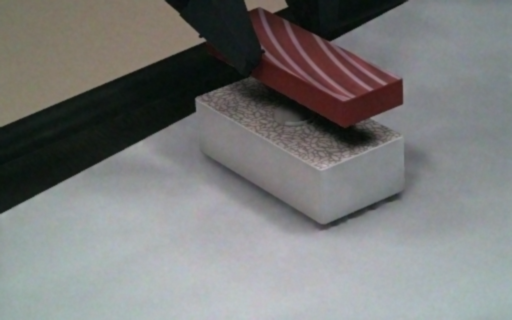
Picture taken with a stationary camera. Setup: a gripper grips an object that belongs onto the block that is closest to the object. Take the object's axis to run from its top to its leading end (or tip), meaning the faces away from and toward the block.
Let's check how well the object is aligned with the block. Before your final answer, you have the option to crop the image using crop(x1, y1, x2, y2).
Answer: crop(200, 0, 470, 270)
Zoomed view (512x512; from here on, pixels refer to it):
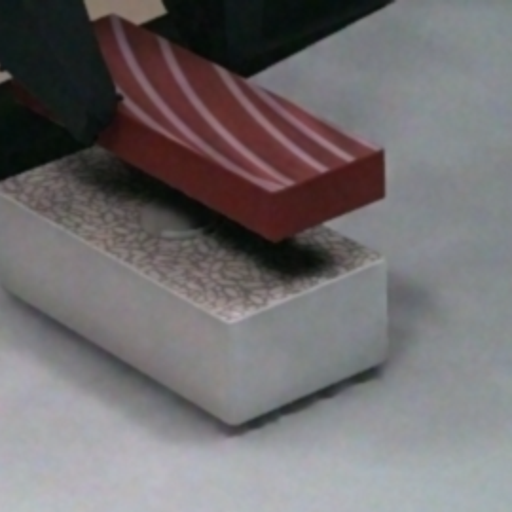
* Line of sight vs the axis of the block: 63°
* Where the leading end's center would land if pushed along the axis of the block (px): (195, 205)
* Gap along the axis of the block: 12 mm
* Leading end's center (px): (192, 147)
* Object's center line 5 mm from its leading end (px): (191, 122)
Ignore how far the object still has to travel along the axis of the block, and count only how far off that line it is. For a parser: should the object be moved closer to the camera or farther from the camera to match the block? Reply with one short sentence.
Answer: It should be moved closer to the camera.
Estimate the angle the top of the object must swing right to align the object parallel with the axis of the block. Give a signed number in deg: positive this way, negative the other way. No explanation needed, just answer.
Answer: 0
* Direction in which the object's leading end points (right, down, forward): [0.06, 0.87, 0.49]
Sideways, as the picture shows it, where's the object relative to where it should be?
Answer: Too far right
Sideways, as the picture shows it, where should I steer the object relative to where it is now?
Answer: Further left
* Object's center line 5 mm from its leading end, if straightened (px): (191, 121)
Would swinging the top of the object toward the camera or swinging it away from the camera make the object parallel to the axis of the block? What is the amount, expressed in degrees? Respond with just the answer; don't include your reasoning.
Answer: Away, 1°
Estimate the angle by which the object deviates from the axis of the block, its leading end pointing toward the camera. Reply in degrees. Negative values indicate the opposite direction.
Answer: -1
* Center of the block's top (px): (181, 212)
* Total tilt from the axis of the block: 1°
